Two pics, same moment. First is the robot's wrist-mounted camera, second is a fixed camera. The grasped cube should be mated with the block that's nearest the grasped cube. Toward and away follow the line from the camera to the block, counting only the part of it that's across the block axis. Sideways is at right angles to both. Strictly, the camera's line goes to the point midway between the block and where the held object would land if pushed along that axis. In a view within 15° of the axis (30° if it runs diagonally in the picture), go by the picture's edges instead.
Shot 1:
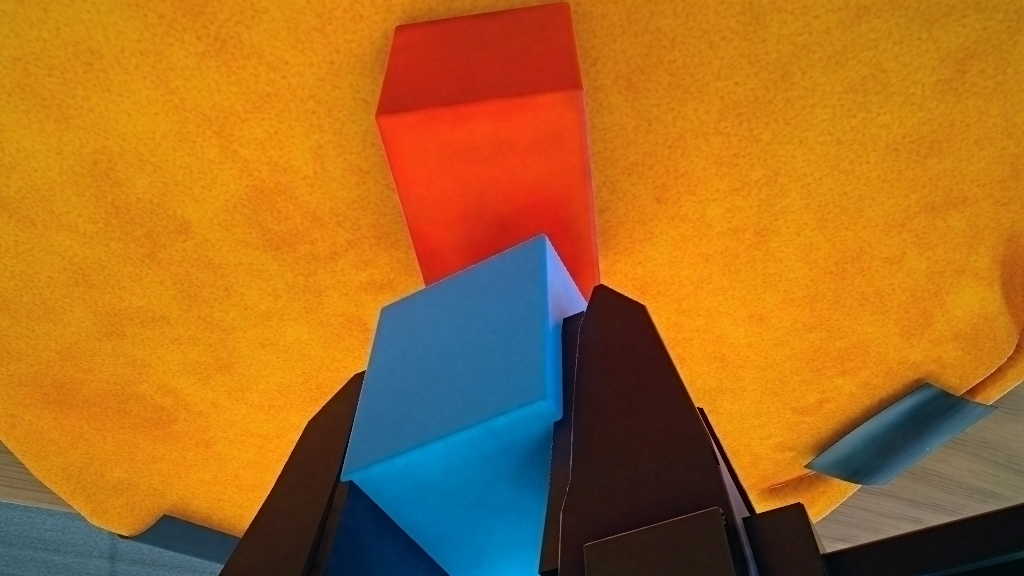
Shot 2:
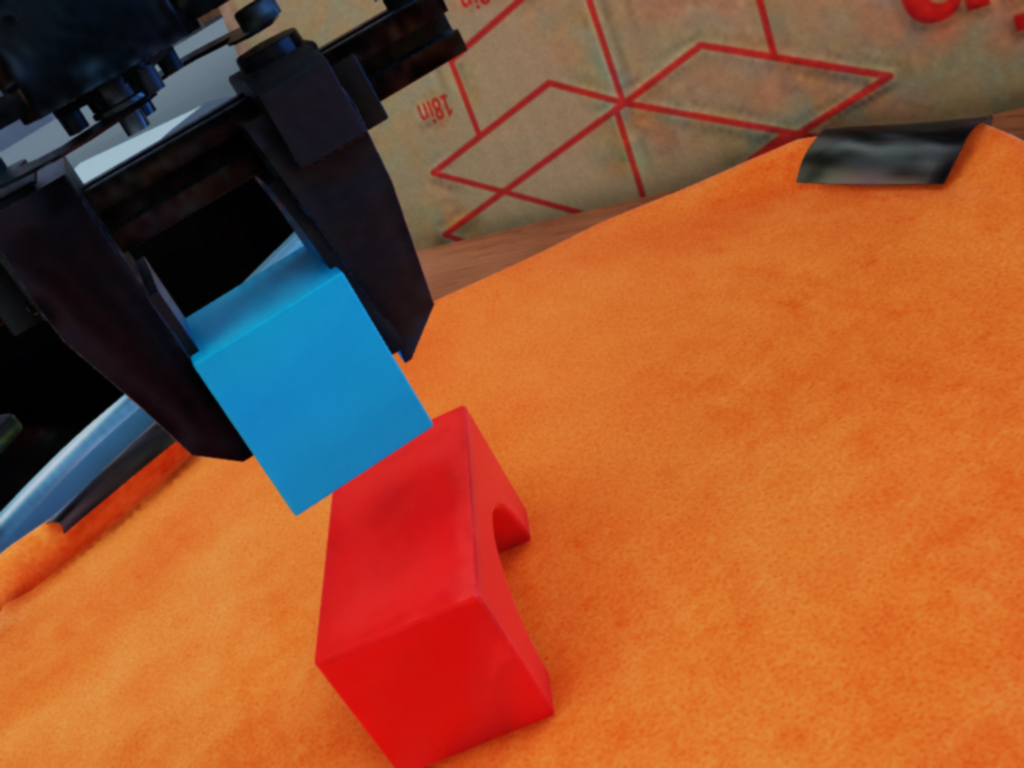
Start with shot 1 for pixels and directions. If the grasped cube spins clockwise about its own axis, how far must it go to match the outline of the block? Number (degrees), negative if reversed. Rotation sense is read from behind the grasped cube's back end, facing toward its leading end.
20

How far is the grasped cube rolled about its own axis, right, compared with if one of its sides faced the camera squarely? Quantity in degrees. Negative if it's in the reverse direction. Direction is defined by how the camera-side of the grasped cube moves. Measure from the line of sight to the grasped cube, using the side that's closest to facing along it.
-29

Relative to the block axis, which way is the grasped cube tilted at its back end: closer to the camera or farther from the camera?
Closer

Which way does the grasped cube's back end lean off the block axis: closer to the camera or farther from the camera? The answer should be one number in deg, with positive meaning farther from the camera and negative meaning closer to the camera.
-5

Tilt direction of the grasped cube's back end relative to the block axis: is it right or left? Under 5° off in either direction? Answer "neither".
neither

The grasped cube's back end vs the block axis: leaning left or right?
Left
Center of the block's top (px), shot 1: x=508, y=263
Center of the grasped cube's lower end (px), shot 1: x=509, y=344
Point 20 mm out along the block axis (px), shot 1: x=509, y=356
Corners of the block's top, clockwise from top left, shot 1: x=372, y=116, x=585, y=87, x=609, y=371, x=453, y=387
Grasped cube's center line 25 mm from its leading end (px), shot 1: x=505, y=487
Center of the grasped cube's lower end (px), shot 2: x=347, y=443
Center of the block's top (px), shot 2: x=396, y=518
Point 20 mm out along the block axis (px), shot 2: x=340, y=433
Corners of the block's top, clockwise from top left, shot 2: x=334, y=461, x=465, y=402, x=477, y=593, x=311, y=663
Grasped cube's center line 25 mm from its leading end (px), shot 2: x=269, y=321
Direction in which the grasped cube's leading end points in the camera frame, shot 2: [0.45, 0.81, 0.39]
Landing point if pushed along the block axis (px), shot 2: x=396, y=518
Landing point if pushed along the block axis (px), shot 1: x=508, y=263
